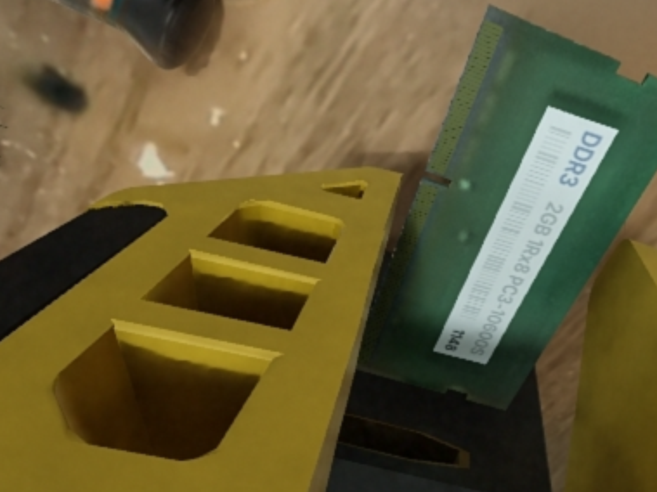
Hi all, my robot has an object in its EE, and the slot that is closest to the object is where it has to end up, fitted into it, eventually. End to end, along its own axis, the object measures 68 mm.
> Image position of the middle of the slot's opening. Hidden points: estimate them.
(370, 434)
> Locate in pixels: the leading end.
(429, 387)
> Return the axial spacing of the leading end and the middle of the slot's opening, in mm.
9.0 mm
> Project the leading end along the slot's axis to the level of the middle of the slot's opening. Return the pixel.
(415, 421)
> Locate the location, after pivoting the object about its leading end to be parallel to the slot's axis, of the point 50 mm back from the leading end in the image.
(530, 149)
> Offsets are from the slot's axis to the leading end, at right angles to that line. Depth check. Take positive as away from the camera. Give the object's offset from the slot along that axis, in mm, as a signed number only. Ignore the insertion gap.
+6.9
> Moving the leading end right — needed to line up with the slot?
no
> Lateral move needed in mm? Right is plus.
-7.0 mm
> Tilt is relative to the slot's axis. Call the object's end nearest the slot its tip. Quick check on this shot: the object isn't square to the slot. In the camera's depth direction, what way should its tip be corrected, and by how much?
Toward the camera, 7°
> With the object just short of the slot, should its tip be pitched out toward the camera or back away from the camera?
Out toward the camera
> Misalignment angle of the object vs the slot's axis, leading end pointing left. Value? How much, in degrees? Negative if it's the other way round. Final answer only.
+3
